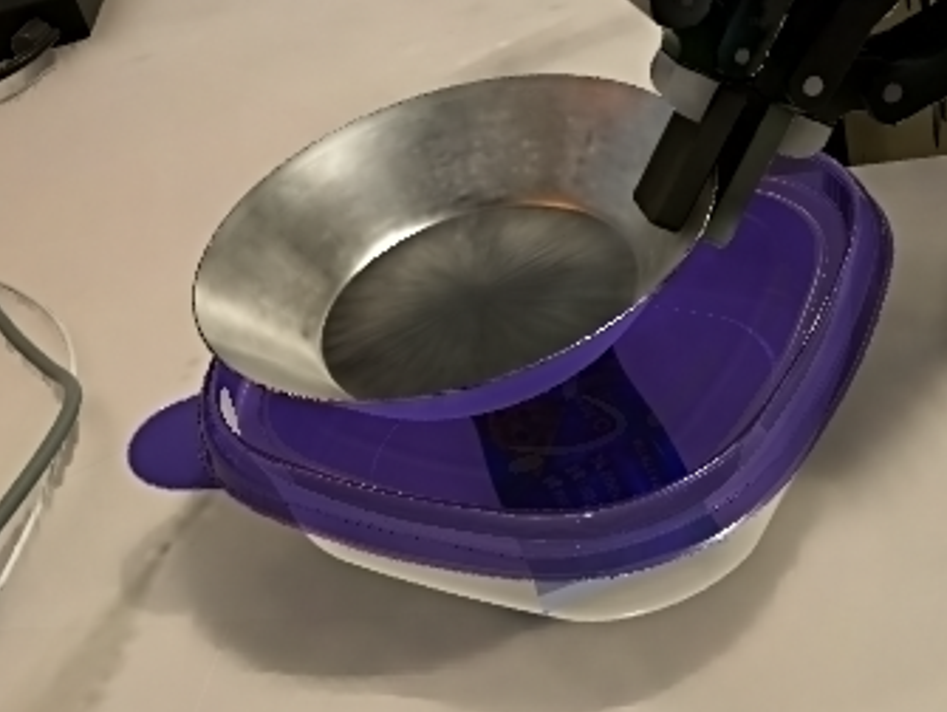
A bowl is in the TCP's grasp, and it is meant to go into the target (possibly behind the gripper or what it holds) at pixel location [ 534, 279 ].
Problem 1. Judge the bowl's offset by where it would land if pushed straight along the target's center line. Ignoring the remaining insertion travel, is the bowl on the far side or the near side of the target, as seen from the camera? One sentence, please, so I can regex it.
It is on the near side.

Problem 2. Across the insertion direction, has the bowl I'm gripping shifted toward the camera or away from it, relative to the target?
It has shifted toward the camera.

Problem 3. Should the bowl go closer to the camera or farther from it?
Farther

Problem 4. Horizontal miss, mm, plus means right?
-16.1 mm

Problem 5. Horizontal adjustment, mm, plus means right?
16.1 mm
